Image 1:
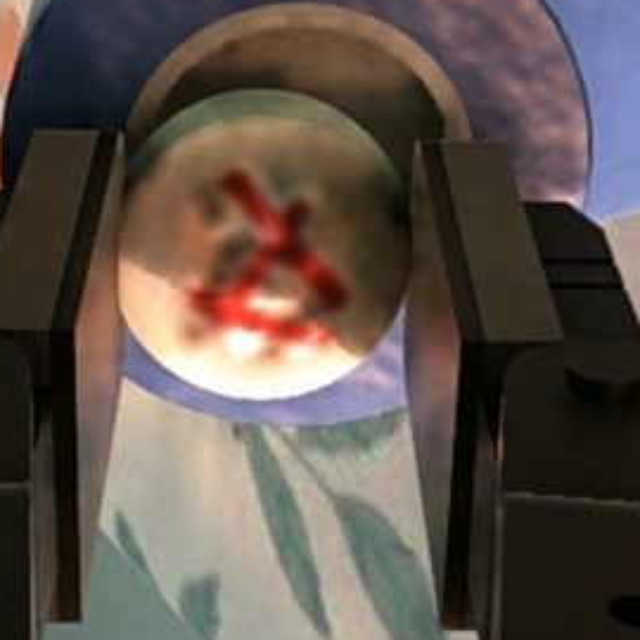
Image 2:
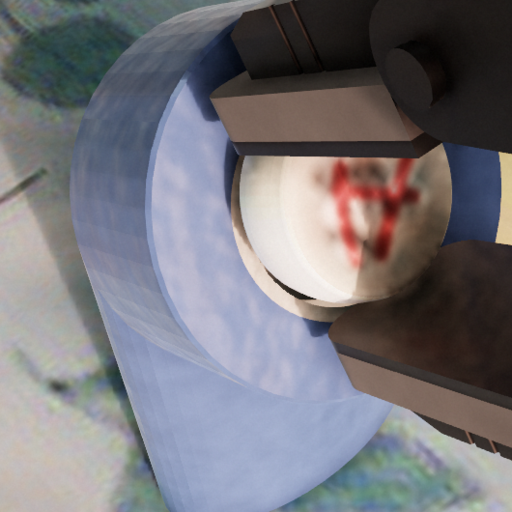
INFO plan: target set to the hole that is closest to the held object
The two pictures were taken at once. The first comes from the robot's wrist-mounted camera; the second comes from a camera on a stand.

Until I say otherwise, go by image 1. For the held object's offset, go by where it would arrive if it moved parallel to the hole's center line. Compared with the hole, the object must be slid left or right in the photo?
Right
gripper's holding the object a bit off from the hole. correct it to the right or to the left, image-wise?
to the right
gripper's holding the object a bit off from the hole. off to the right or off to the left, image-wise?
to the left
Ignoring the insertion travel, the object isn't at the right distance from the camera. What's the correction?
Bring it closer to the camera.
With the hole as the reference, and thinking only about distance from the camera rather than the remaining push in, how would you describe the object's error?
Further from the camera than the target
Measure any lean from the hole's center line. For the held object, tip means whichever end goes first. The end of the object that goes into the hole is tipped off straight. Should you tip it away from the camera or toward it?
toward
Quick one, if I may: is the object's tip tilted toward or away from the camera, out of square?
Away
